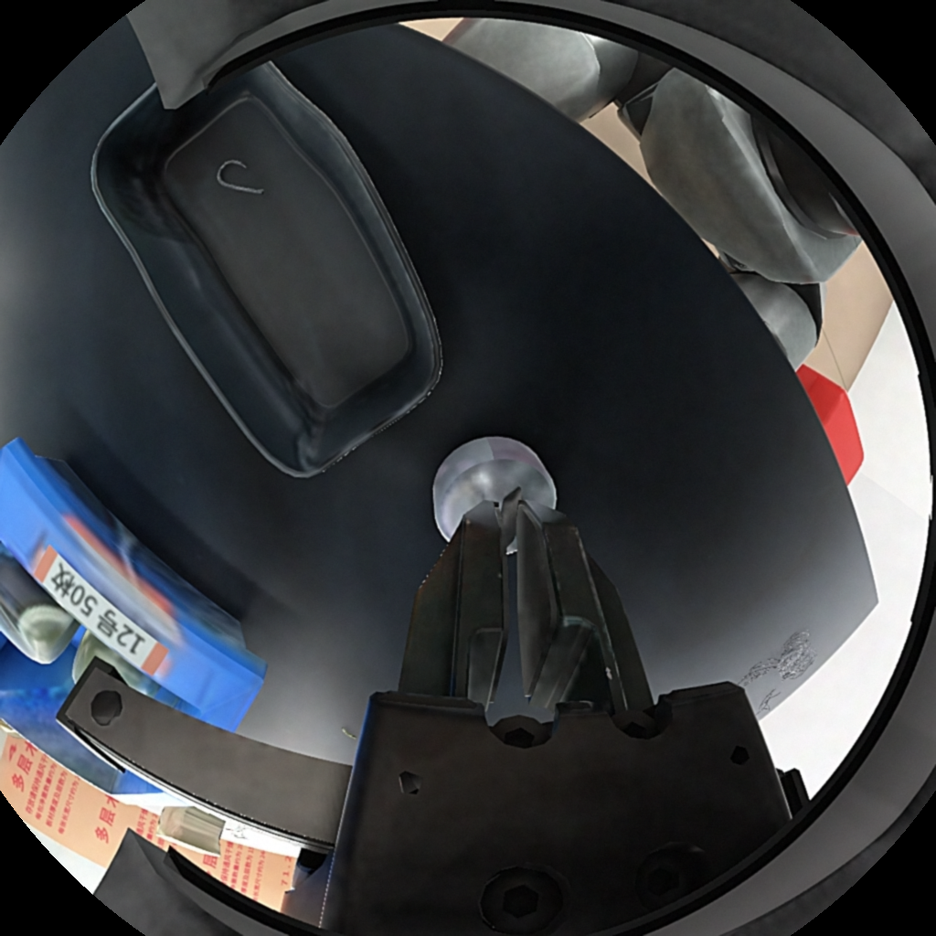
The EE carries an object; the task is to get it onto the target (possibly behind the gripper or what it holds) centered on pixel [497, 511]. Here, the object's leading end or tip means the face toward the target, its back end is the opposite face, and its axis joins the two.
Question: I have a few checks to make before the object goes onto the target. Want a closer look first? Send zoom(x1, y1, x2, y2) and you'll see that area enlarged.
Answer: zoom(410, 400, 630, 620)
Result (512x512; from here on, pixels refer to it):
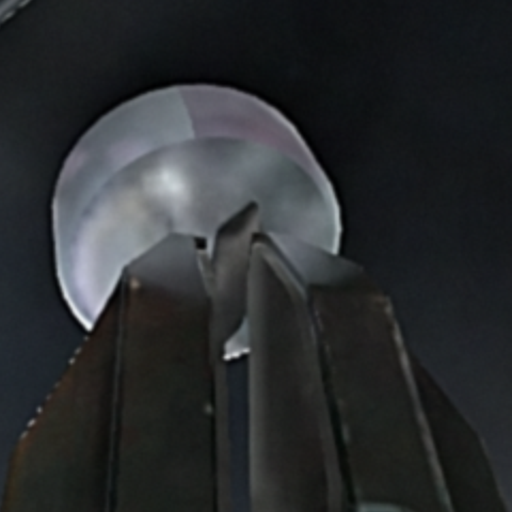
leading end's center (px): (231, 273)
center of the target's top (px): (204, 258)
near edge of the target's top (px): (160, 138)
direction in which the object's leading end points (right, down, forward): [0.02, -0.13, 0.99]
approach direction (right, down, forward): [-0.12, -0.45, 0.89]
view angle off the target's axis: 34.9°
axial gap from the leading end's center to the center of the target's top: 4.6 mm
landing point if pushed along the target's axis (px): (224, 252)
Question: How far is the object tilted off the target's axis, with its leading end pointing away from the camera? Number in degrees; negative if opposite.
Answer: 20.8
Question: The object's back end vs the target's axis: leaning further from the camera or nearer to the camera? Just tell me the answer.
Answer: nearer
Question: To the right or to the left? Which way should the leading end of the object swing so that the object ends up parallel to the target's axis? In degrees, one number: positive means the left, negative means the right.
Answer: 0.8
